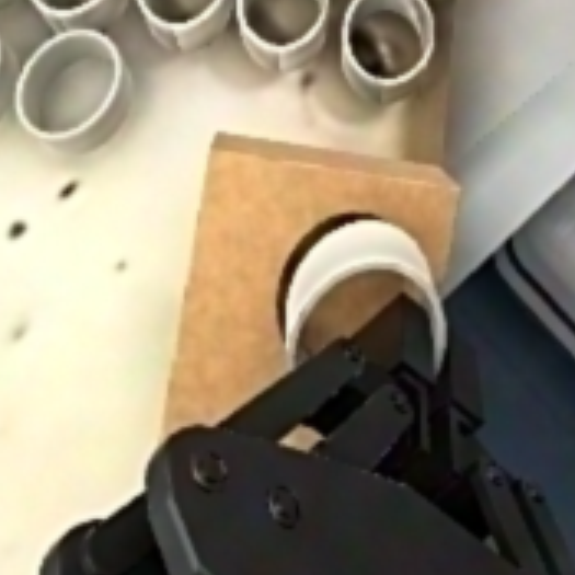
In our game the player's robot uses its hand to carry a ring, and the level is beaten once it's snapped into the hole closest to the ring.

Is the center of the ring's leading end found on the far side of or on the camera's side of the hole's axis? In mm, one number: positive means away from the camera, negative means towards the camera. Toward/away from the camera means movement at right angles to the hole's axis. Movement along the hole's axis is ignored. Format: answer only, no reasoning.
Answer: -2.2
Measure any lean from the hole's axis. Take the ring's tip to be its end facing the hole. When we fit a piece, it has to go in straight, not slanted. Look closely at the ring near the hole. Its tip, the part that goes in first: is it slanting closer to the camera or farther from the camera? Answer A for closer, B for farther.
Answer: A
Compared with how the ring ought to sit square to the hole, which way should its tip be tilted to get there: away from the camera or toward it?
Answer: Away from the camera
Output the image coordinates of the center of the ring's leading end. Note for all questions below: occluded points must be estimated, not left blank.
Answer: (358, 301)
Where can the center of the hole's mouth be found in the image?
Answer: (345, 293)
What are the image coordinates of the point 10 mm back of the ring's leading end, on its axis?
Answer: (362, 328)
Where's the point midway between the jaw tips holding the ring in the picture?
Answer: (407, 337)
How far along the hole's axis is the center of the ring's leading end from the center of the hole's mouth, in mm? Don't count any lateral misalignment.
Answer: 12.4 mm
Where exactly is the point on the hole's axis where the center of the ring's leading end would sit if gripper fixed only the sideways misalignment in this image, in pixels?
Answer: (351, 315)
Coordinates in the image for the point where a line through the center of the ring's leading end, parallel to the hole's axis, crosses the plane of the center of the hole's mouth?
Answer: (352, 281)
